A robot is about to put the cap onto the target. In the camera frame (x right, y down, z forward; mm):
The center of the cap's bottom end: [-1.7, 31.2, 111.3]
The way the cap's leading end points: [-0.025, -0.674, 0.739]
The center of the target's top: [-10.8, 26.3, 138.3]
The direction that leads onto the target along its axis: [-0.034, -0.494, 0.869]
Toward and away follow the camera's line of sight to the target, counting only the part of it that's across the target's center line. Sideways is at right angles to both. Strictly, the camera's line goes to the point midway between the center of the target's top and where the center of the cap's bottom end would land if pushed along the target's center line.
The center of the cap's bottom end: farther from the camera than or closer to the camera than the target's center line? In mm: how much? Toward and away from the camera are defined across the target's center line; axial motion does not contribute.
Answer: 9.3 mm closer
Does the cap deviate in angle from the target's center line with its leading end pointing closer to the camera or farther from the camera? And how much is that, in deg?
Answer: 13° closer
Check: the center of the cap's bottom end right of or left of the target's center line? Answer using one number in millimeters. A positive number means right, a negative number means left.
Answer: 7.9
